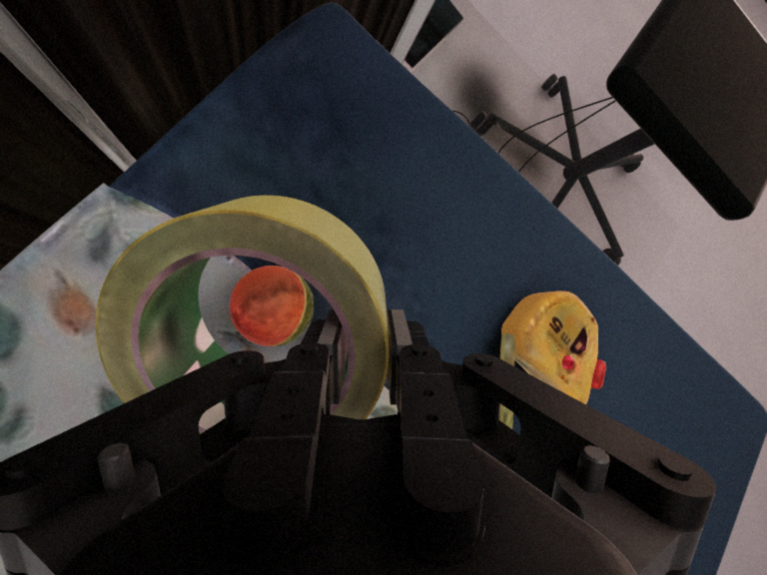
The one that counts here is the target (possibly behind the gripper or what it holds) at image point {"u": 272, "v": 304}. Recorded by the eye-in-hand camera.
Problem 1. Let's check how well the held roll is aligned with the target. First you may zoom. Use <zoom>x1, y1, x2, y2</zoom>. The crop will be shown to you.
<zoom>170, 150, 500, 480</zoom>
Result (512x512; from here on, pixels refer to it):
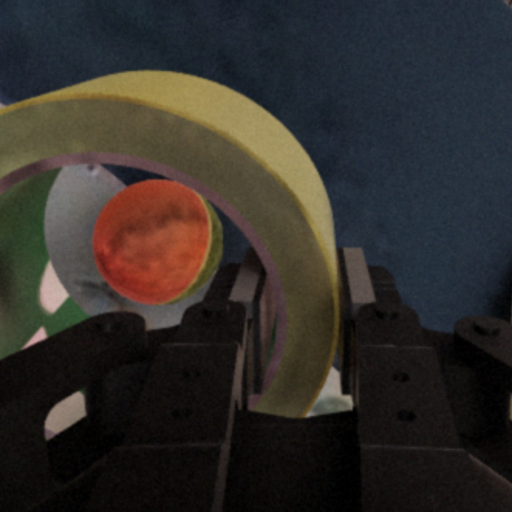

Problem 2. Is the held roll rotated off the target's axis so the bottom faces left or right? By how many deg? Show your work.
Bottom at (166, 242)
30 mm back along its center line: (138, 285)
If it were straight, that would be at (169, 238)
The difference has a component of 29.7 px left
At about 4.02 px/mm, that's 29.7 / 4.02 = 7.4 mm
Its tail end leans asin(7.4 / 30) = 14° that way, so its bottom points right
Answer: Right, 14°

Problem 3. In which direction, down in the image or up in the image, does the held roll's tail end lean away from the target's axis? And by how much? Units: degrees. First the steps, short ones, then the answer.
Bottom at (166, 242)
30 mm back along its center line: (138, 285)
If it were straight, that would be at (169, 238)
The difference has a component of 47.2 px down in the image
At about 3.86 px/mm, that's 47.2 / 3.86 = 12.2 mm
Its tail end leans asin(12.2 / 30) = 24° that way, so its bottom points up in the image
Answer: Down, 24°

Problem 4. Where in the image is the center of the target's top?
(159, 239)

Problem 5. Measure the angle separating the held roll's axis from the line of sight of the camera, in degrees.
26°

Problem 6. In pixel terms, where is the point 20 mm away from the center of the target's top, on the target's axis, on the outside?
(159, 237)

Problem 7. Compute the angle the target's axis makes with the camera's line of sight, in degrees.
2°

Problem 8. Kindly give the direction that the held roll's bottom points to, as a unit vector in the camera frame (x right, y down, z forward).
[-0.02, -0.33, 0.94]

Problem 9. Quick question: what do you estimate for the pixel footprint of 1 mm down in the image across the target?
2.8

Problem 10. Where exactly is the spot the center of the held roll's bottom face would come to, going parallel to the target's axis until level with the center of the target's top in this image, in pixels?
(165, 245)

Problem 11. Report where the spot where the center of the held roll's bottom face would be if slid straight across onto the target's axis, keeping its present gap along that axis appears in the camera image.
(160, 236)
